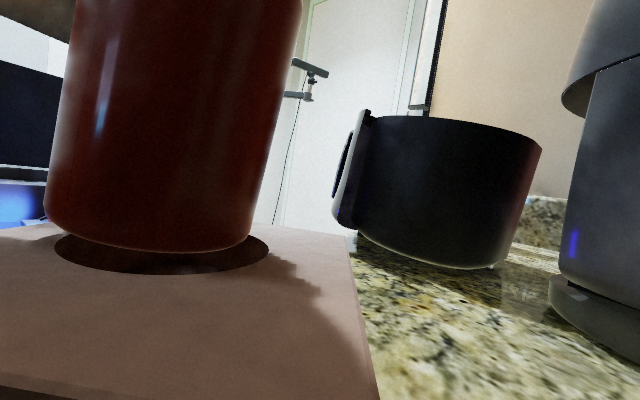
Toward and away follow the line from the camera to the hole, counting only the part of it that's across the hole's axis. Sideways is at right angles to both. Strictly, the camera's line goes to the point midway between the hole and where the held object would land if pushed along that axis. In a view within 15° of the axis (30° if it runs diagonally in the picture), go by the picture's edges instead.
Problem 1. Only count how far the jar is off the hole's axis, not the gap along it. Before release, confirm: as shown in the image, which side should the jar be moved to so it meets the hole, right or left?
Right
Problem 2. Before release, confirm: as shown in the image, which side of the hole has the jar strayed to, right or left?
Left
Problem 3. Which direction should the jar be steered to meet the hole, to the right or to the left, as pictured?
It should be steered to the right.
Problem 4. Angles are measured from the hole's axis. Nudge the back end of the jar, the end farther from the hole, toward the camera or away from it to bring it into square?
Away from it
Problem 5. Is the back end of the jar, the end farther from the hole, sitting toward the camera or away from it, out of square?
Toward the camera
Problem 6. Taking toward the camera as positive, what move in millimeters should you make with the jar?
5.2 mm
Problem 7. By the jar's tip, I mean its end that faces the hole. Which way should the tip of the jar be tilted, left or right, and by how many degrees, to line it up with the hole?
Right, 5.1 degrees
